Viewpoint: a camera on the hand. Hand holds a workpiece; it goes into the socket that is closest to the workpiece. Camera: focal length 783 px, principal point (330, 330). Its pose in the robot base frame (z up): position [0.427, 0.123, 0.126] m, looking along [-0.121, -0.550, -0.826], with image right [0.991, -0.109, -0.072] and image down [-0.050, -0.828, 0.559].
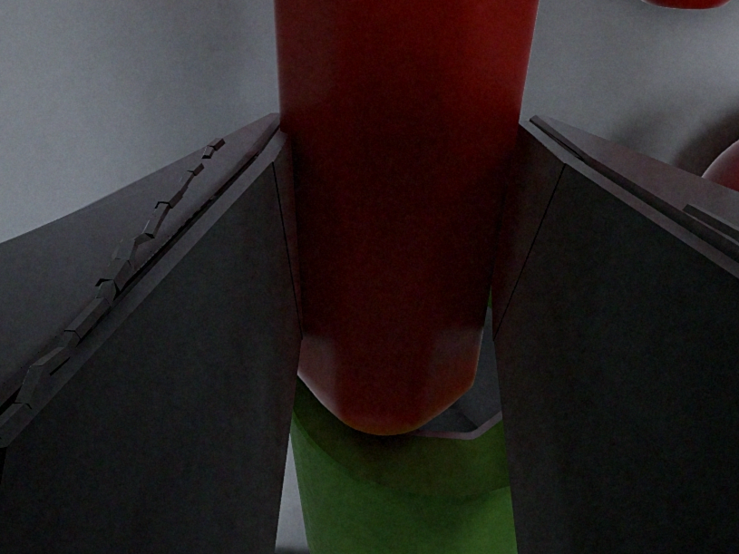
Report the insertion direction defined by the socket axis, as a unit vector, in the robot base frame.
[-0.08, -0.96, -0.26]
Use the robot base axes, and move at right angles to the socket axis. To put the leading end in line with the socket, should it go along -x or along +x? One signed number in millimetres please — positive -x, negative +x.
-5.7
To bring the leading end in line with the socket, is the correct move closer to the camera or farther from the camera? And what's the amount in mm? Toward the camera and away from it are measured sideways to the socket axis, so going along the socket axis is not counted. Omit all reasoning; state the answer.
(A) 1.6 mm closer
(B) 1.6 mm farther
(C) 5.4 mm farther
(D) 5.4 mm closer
C
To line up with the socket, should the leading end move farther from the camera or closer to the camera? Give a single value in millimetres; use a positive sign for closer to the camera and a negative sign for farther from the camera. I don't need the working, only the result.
-5.4
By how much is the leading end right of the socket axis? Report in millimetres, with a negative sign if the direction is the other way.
-5.4
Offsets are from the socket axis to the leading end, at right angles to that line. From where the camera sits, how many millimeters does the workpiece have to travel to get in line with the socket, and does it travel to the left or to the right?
5.4 mm, to the right
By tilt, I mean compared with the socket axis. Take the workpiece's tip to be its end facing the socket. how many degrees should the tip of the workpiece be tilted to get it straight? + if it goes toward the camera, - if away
-6°
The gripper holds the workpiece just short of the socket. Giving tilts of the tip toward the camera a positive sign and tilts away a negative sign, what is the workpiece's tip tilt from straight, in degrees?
+6°
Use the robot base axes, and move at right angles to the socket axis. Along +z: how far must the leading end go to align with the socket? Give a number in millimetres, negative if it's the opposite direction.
-5.0
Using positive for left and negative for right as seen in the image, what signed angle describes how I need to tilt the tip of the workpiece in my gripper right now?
-2°
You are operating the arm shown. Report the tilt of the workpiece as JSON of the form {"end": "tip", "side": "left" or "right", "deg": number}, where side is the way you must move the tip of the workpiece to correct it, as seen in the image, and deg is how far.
{"end": "tip", "side": "right", "deg": 2}
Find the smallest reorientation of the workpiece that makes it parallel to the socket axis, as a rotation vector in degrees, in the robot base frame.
[6, -1, 2]
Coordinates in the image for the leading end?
(383, 395)
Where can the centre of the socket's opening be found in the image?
(436, 360)
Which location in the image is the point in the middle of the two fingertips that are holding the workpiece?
(403, 98)
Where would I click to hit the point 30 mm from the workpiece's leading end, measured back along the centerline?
(397, 129)
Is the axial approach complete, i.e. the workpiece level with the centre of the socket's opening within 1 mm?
Yes
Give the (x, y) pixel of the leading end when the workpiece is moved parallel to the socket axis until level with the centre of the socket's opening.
(383, 398)
